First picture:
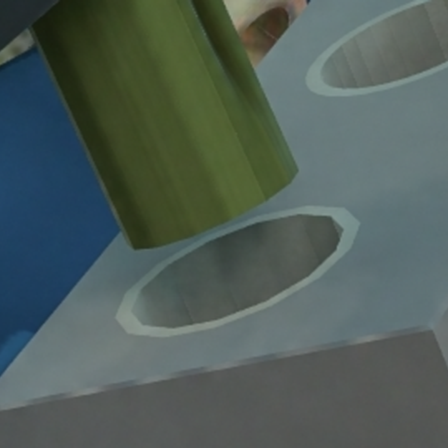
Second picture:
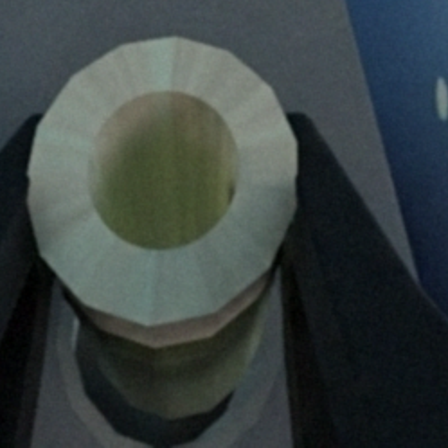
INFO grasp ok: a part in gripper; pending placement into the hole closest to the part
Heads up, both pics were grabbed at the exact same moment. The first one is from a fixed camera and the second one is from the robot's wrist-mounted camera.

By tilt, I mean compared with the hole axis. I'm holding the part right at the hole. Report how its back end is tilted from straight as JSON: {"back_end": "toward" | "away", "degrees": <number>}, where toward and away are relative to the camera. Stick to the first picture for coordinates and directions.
{"back_end": "away", "degrees": 8}

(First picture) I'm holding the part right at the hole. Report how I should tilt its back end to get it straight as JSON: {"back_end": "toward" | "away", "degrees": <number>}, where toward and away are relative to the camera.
{"back_end": "toward", "degrees": 8}

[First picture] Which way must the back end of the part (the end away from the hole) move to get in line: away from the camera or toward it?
Toward it
